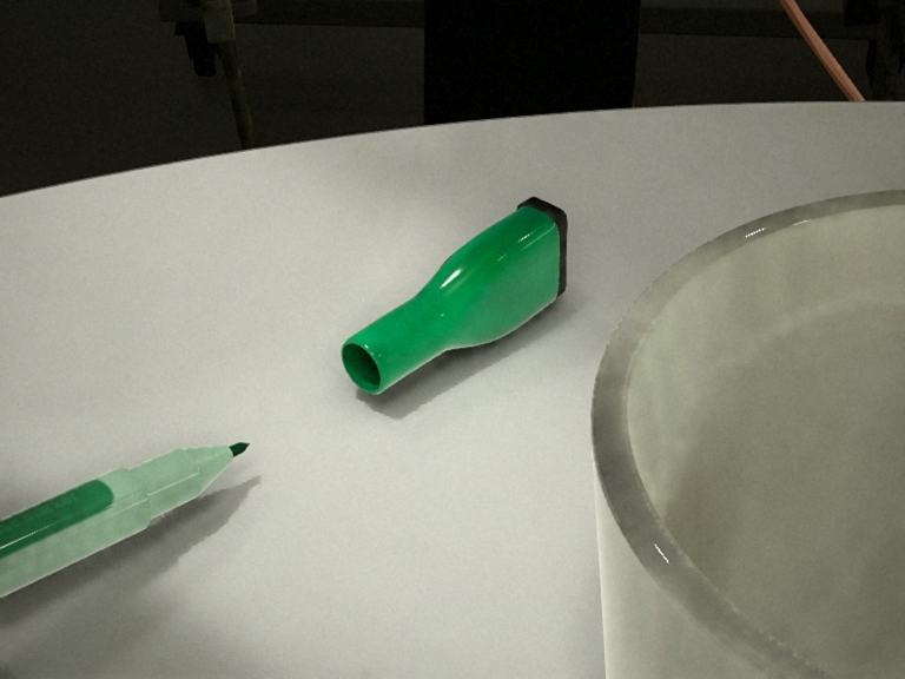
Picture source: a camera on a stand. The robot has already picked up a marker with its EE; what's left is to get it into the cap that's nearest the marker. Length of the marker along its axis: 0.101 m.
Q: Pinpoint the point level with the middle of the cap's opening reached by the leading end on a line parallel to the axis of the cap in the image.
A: (361, 370)

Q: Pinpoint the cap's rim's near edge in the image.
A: (373, 359)

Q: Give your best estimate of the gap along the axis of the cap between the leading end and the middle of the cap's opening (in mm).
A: 24.9 mm

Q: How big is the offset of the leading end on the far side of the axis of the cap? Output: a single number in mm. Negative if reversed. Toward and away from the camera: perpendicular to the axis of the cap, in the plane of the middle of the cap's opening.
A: 0.6

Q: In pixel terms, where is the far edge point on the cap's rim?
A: (349, 374)

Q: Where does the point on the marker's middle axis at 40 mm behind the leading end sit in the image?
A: (50, 535)

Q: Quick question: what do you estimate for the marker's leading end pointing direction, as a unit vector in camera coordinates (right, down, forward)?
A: [0.67, -0.31, 0.67]

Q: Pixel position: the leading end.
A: (250, 443)

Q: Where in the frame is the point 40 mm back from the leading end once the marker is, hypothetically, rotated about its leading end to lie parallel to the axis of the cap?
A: (51, 573)

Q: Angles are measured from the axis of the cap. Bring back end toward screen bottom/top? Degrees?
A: Toward screen bottom, 7°

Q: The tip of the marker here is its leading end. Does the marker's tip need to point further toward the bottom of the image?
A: No

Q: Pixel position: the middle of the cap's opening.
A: (361, 367)

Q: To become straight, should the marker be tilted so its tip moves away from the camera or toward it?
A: It should be tilted so its tip moves toward the camera.

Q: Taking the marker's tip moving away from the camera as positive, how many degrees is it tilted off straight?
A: 9°

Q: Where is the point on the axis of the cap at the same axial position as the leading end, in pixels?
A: (250, 439)

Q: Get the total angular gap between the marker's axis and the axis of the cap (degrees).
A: 11 deg
